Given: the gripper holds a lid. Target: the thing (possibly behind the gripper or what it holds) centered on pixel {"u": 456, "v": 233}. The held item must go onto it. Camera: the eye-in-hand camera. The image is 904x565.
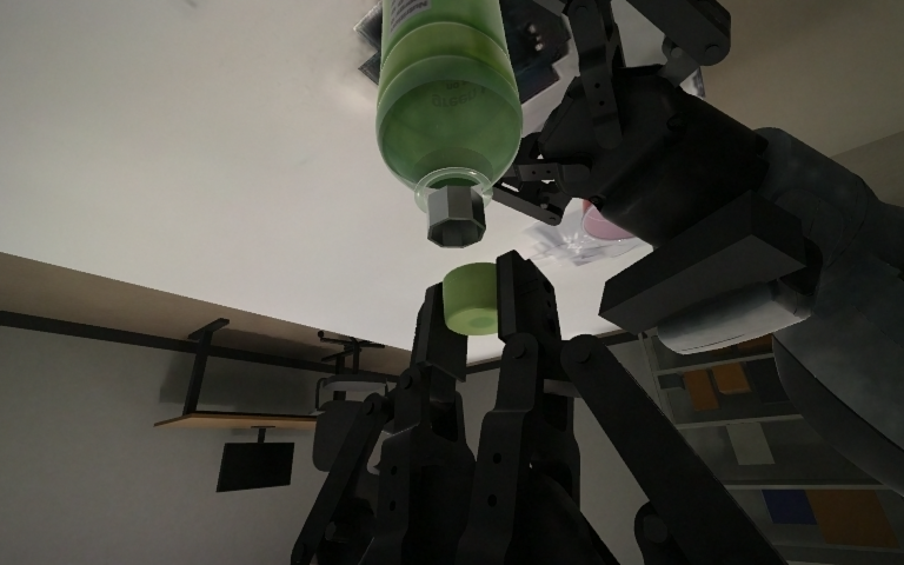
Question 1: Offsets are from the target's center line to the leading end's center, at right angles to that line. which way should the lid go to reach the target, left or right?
left
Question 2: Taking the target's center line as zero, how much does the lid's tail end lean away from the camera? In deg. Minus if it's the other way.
-5
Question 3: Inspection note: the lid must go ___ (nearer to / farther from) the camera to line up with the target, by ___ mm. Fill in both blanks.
Nearer to, 11.6 mm
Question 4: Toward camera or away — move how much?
11.6 mm toward the camera.
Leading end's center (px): [478, 281]
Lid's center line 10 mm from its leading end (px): [480, 303]
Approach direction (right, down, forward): [-0.05, -0.91, 0.42]
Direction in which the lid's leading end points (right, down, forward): [-0.04, -0.86, 0.50]
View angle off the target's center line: 58°
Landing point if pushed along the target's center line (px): [475, 246]
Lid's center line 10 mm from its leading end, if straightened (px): [480, 304]
